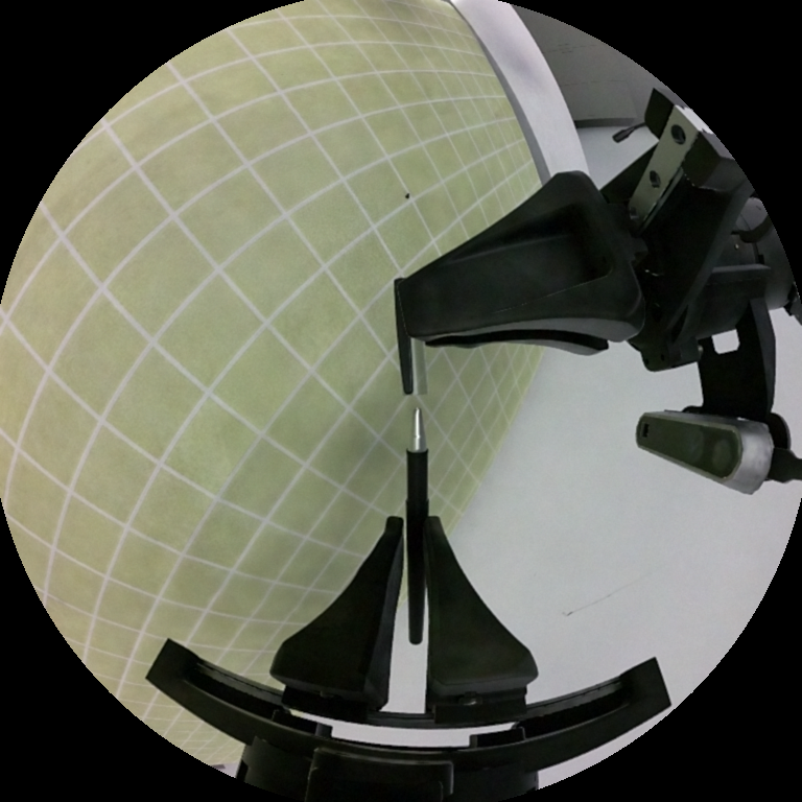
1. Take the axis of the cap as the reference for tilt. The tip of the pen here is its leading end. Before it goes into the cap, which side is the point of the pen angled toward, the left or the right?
It's angled toward the right.
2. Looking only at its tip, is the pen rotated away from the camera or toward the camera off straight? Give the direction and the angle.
Toward the camera, 9°
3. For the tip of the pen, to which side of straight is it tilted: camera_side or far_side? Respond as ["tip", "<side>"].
["tip", "camera_side"]
